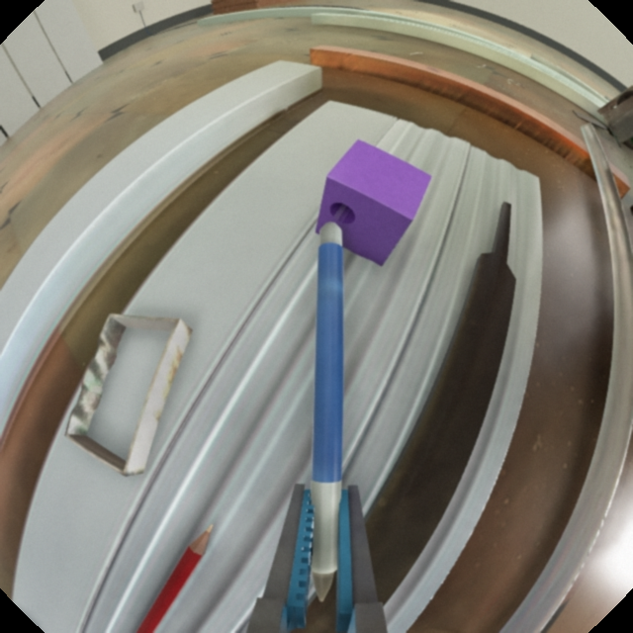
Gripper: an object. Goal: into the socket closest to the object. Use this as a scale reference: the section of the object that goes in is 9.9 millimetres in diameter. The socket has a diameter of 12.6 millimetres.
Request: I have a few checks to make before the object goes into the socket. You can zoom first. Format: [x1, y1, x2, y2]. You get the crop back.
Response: [240, 150, 400, 310]
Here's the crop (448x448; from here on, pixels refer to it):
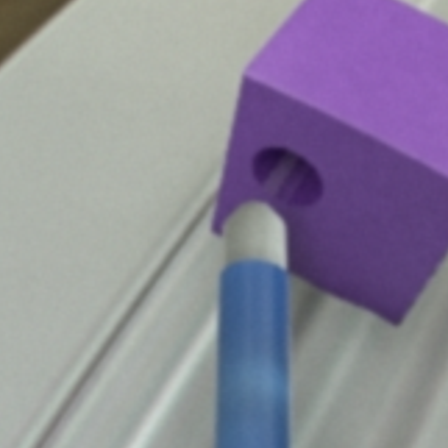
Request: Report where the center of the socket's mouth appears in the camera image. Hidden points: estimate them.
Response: [287, 177]
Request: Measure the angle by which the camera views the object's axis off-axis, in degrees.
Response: 52.9
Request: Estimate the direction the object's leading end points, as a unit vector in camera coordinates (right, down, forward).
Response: [0.03, -0.95, 0.33]
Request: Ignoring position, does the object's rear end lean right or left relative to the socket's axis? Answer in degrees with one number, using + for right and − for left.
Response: 26.1
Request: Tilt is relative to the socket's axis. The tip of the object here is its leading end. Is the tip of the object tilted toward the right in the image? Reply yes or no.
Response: no
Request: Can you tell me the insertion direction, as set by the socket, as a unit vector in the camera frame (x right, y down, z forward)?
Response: [0.47, -0.82, 0.33]
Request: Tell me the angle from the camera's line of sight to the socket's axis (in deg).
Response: 50.4
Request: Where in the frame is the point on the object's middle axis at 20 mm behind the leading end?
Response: [253, 328]
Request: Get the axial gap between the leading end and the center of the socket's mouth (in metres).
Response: 0.0125
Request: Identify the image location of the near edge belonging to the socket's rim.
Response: [301, 156]
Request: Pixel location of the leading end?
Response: [254, 211]
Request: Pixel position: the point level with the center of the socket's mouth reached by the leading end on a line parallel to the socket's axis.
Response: [289, 159]
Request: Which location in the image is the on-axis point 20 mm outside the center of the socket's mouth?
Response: [229, 263]
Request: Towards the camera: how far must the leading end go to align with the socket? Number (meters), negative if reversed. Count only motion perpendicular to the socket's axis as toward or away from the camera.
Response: -0.0041
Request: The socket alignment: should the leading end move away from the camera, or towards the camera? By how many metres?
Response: 0.0041 m away
